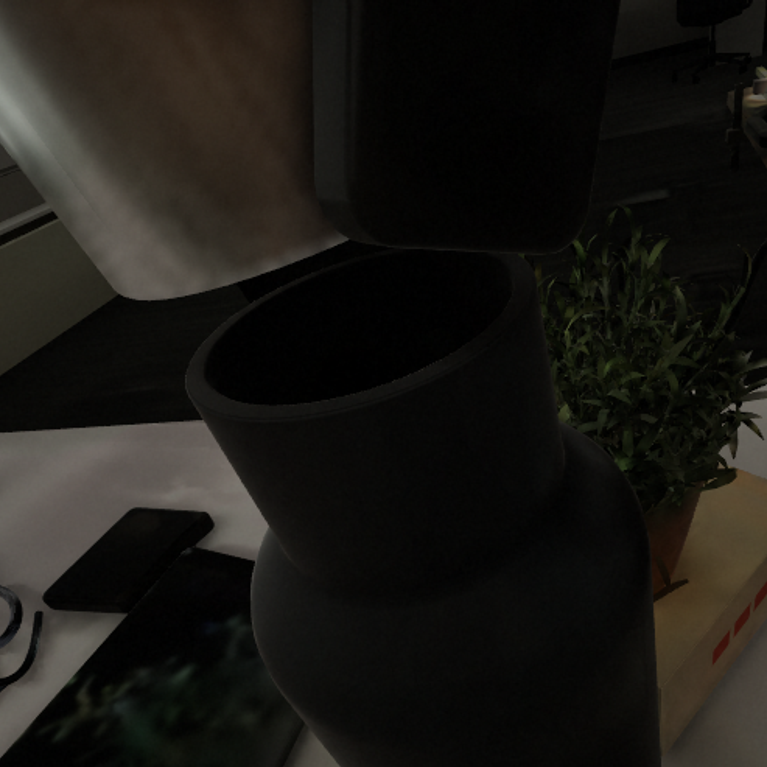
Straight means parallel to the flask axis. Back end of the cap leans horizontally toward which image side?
Left
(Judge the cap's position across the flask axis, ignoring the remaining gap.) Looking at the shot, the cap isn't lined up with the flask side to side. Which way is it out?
Right
